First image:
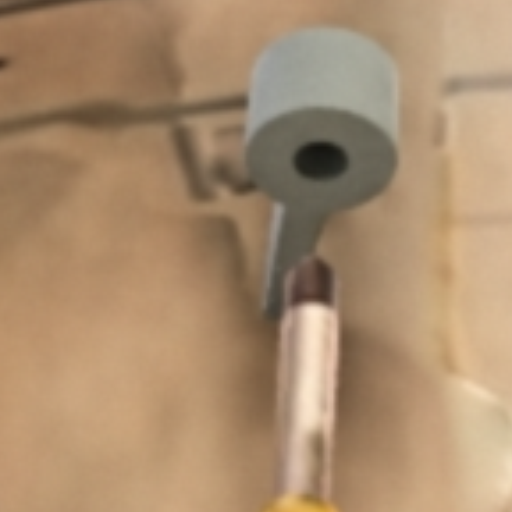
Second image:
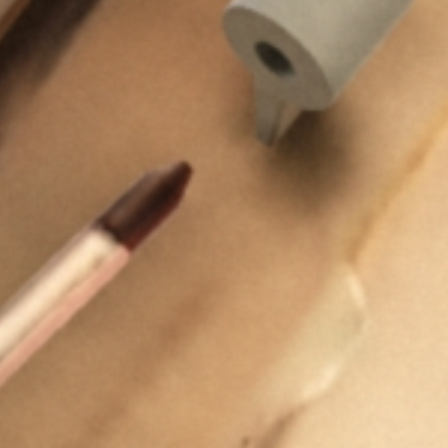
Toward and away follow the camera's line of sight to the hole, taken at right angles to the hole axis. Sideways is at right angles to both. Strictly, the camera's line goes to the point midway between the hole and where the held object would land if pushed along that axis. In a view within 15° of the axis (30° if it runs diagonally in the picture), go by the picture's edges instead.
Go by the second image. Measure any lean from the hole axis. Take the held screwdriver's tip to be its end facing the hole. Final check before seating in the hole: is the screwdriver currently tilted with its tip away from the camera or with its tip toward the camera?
It is tilted with its tip 9° away from the camera.
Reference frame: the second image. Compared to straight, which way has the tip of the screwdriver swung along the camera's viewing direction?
Away from the camera
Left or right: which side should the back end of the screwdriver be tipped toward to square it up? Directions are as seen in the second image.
Right
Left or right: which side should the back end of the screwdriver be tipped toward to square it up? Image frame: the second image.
Right
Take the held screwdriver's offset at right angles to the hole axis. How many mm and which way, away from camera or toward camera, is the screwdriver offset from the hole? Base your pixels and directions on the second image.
2.4 mm away from the camera.
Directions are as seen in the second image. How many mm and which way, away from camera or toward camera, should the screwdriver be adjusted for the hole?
2.4 mm toward the camera.
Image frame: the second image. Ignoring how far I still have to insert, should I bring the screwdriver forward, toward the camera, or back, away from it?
I should bring it forward.
